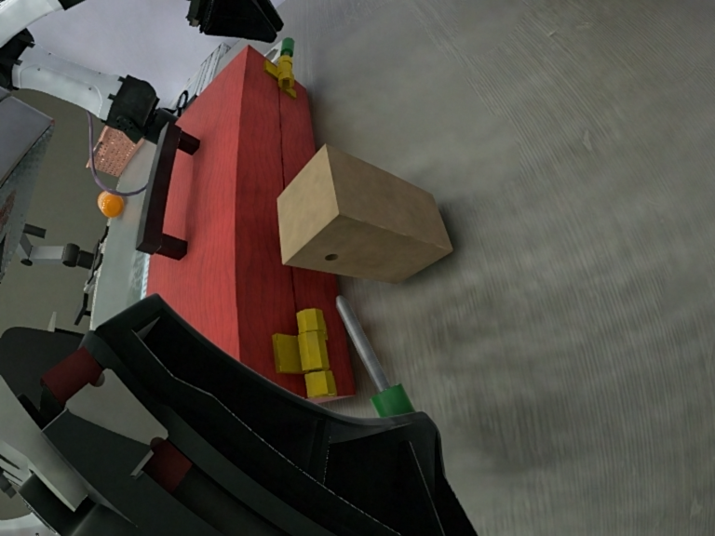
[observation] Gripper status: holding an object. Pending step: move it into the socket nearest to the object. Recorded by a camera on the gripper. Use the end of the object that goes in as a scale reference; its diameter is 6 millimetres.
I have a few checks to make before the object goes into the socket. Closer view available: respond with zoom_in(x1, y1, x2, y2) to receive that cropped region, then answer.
zoom_in(260, 210, 420, 370)
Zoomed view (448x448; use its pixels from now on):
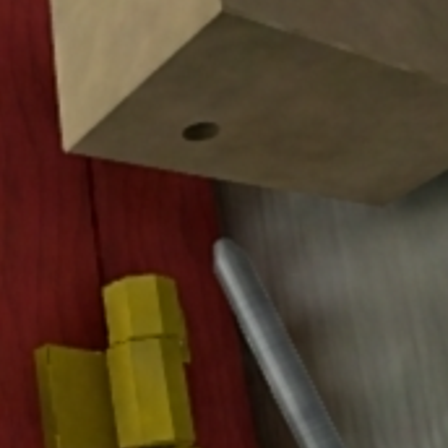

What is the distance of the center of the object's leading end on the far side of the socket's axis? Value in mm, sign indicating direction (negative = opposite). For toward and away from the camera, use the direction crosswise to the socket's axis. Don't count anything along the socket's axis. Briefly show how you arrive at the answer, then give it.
Leading end at [221, 241], socket at [201, 131]
Gap along the axis ≈ 18.7 mm
Pushed straight in, it lands at [203, 143]
Its miss has a component of 11.6 px away from the camera
Scale that way ≈ 2.67 px/mm
Offset = 11.6 / 2.67 = 4.3 mm
Final answer: +4.3

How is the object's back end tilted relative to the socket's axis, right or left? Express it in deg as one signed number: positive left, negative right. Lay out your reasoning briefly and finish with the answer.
Leading end at [221, 241]
30 mm back along its center line: [299, 402]
If it were straight, that would be at [253, 417]
The difference has a component of 47.7 px right
At about 6.42 px/mm, that's 47.7 / 6.42 = 7.4 mm
Its back end leans asin(7.4 / 30) = 14° that way, so its leading end points left
Final answer: -14

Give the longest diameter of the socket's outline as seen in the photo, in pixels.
39 px

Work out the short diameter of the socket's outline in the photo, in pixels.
18 px

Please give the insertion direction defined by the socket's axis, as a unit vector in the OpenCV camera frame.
[-0.19, -0.89, 0.42]

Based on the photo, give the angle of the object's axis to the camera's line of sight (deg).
68°

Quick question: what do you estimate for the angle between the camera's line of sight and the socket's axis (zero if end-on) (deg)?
62°

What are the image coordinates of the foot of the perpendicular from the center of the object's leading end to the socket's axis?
[218, 232]
